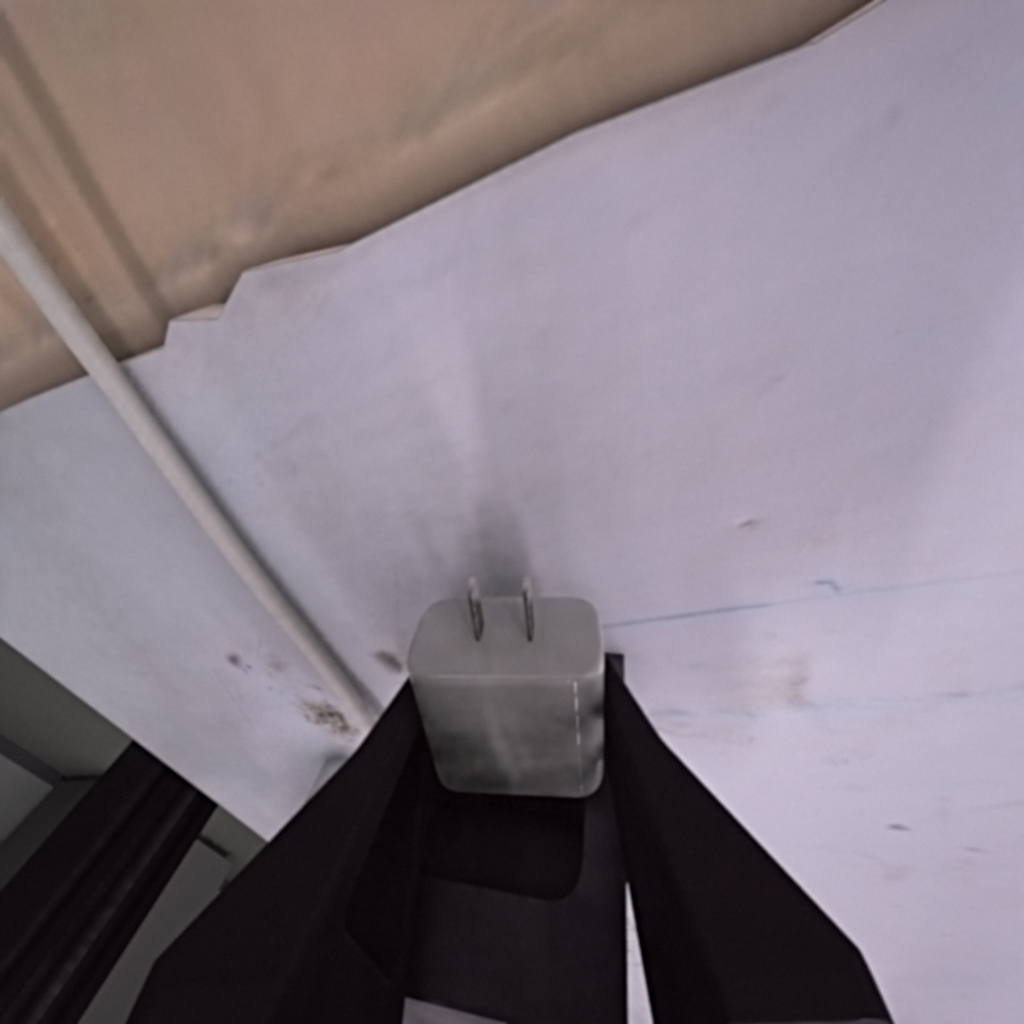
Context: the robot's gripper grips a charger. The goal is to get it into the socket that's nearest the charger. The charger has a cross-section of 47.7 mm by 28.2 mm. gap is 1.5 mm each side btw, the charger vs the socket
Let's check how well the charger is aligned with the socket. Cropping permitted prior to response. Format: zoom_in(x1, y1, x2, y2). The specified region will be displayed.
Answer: zoom_in(300, 510, 750, 960)
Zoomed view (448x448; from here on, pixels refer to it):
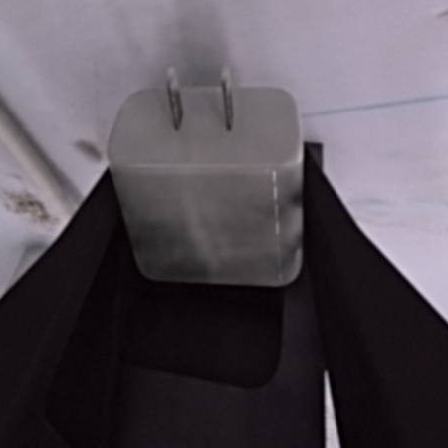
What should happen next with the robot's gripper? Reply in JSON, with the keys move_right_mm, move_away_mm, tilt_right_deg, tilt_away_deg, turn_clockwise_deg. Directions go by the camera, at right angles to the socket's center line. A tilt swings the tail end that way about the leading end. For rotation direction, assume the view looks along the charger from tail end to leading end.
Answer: {"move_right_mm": -11.6, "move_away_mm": -15.0, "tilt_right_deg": 0, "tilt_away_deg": -4, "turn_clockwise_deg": 6}
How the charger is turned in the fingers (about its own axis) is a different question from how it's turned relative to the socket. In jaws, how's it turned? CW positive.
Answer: +5°
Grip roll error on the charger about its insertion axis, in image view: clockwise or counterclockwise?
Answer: clockwise
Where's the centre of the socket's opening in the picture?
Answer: [190, 306]
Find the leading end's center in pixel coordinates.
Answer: [220, 240]
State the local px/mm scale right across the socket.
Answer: 3.7
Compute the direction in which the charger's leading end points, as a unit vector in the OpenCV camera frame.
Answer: [0.09, 0.86, 0.50]
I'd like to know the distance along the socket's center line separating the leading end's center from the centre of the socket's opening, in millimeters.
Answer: 2.9
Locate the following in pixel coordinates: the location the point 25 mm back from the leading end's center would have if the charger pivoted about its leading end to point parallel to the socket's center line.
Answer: [214, 190]
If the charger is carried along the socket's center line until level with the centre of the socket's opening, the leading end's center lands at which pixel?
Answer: [220, 245]
